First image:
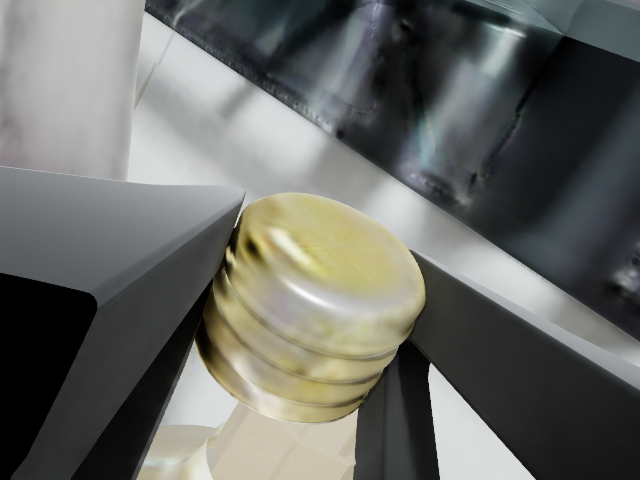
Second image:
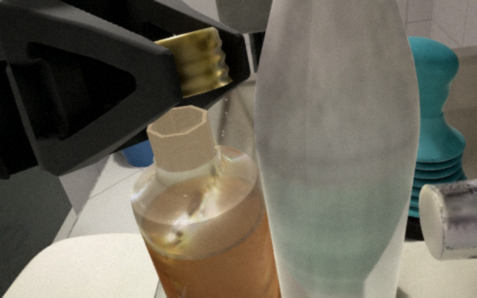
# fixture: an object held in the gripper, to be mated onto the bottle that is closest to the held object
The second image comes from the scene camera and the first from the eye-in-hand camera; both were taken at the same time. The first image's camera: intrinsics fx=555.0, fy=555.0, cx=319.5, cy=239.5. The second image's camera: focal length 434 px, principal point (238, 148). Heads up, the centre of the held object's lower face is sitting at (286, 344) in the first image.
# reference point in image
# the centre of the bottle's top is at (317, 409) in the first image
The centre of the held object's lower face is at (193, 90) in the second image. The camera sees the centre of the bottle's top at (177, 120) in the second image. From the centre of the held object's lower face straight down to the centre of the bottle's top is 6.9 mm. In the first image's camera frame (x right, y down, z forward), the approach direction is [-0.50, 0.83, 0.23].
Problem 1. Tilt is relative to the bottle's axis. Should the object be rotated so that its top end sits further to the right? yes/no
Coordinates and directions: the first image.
yes

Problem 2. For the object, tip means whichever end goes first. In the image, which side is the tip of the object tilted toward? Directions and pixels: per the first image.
Right
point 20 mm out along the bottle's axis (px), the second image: (162, 63)

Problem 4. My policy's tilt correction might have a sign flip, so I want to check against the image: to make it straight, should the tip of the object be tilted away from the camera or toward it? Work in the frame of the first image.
The tip should be tilted toward the camera.

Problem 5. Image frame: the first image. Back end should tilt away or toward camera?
away

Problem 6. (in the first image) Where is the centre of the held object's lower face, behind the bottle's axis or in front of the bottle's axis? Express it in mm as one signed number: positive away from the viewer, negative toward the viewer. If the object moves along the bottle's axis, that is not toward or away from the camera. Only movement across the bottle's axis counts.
-2.7

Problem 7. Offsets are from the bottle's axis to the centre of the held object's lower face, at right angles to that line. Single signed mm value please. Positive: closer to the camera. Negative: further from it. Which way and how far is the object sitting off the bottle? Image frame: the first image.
2.7

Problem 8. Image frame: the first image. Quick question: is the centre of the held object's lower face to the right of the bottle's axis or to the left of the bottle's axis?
left
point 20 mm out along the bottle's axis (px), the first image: (390, 298)
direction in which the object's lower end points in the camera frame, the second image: [0.24, 0.93, 0.26]
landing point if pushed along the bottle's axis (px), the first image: (262, 382)
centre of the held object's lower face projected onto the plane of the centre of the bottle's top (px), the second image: (198, 108)
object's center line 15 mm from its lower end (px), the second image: (181, 45)
